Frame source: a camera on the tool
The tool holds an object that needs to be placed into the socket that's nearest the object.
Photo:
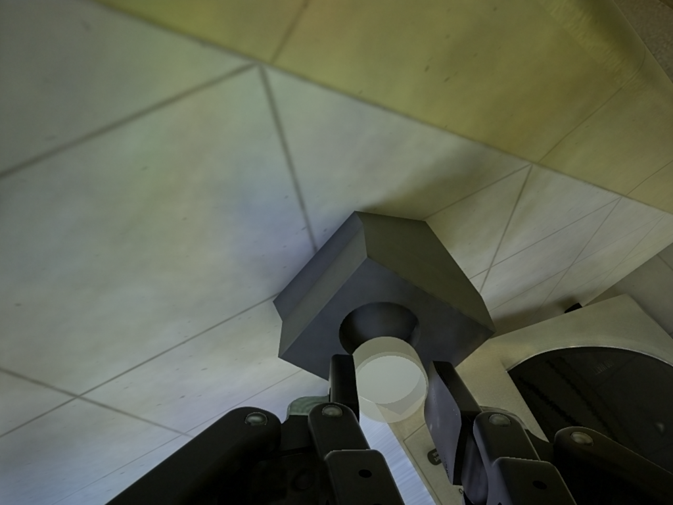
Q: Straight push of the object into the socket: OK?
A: No. Tilt the object's back end 4 degrees left and 18 degrees away from the camera, pivoting on its leading end. Shift the object 11.1 mm toward the camera. Then slide it straight in.
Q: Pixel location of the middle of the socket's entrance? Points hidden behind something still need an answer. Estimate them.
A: [379, 333]
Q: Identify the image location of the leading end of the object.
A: [384, 370]
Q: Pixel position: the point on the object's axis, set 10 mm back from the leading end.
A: [388, 384]
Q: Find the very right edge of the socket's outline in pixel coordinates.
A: [420, 328]
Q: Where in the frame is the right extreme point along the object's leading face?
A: [420, 365]
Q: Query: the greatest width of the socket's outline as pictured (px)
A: 82 px
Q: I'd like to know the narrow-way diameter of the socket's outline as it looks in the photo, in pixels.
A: 61 px
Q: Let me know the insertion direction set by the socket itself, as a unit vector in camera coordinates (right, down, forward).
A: [-0.01, -0.54, 0.84]
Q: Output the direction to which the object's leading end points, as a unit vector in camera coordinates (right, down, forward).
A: [-0.04, -0.25, 0.97]
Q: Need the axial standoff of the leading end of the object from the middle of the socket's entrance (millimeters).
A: 7.7 mm
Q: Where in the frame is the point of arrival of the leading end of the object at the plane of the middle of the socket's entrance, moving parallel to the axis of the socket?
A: [382, 355]
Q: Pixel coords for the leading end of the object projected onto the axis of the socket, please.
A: [381, 348]
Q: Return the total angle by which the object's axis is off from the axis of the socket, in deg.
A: 18 degrees
